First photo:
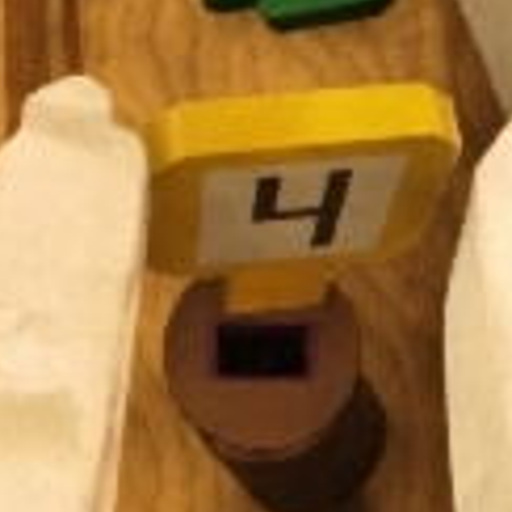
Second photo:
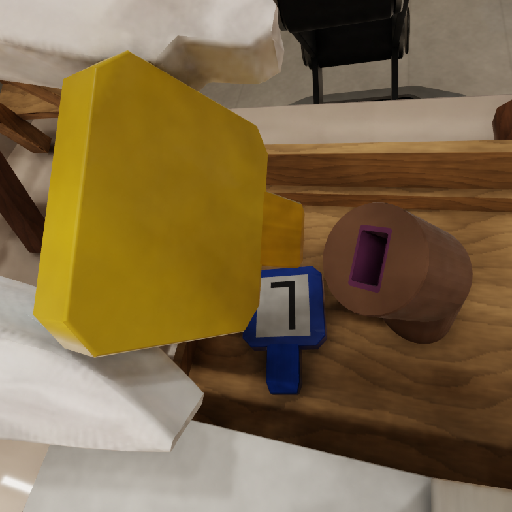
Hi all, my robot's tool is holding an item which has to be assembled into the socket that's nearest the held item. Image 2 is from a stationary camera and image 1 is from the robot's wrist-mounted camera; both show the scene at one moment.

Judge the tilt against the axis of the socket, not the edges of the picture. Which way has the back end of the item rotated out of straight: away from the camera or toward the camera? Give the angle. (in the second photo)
Toward the camera, 12°
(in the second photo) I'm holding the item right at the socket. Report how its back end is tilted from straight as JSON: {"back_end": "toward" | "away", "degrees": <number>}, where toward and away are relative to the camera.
{"back_end": "toward", "degrees": 12}
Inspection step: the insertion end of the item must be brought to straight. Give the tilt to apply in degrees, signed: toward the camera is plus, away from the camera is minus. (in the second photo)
12°
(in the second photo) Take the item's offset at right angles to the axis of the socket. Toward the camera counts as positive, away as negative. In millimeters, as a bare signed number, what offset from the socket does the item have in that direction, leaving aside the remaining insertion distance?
2
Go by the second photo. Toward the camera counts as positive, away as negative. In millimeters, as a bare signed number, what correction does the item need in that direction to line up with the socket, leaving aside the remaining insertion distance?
-2
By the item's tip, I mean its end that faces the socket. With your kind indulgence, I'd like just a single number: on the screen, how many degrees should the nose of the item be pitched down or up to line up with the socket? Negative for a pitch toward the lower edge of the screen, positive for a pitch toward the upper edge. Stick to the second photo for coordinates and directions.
-2°
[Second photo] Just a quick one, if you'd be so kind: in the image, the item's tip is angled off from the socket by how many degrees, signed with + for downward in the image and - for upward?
-2°
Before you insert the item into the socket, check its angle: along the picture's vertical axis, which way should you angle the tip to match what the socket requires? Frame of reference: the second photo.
Down
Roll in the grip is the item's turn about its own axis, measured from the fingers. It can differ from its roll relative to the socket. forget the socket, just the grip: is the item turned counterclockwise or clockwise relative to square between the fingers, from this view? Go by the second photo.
counterclockwise
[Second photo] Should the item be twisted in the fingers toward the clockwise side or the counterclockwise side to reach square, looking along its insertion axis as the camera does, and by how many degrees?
the clockwise side, 10 degrees
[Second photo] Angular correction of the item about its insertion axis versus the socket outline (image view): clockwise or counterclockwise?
clockwise
